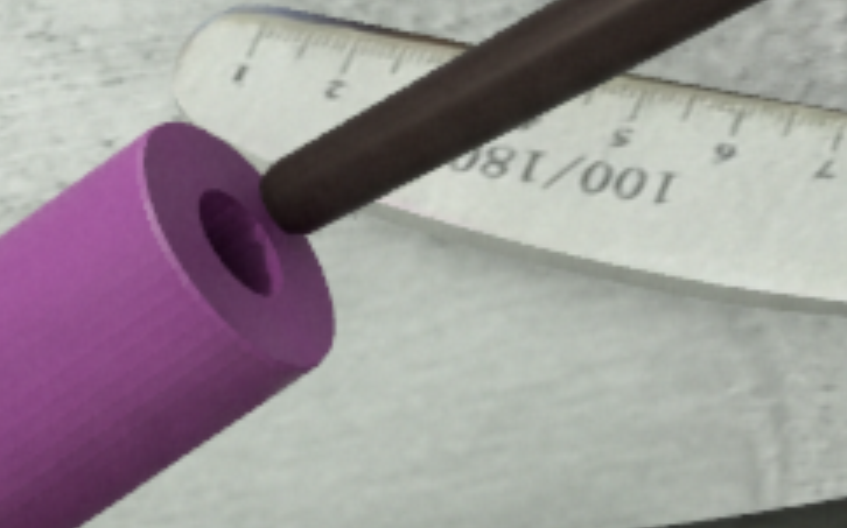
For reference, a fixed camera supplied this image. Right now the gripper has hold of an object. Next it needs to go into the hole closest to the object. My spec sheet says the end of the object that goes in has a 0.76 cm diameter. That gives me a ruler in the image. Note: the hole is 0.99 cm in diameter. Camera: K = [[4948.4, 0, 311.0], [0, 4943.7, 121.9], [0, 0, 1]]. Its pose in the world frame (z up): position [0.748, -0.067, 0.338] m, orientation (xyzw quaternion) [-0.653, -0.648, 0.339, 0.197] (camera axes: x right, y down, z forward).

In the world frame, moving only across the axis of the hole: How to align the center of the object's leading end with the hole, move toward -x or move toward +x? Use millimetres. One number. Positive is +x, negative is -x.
7
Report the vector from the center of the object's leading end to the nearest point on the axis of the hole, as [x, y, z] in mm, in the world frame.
[7.4, -1.1, 4.1]
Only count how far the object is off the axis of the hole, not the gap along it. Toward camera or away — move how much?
8 mm toward the camera.
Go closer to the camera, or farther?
Closer.
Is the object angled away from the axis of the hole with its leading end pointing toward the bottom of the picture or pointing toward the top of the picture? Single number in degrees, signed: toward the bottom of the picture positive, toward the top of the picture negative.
-6
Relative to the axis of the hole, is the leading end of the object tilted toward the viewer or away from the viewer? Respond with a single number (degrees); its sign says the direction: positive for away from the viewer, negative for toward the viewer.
-1
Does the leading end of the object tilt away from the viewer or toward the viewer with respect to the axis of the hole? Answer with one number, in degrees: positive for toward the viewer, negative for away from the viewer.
1
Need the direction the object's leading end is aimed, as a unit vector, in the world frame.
[0.11, -0.90, -0.43]
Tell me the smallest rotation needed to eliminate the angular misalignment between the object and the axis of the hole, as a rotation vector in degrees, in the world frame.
[5, -1, 2]
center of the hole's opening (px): [240, 242]
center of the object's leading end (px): [273, 208]
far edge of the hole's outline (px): [262, 227]
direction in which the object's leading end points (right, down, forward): [-0.81, 0.45, 0.39]
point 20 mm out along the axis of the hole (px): [431, 110]
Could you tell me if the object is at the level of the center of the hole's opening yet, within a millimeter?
yes
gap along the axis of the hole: 0 mm
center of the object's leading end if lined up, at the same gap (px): [242, 241]
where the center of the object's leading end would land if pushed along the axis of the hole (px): [271, 209]
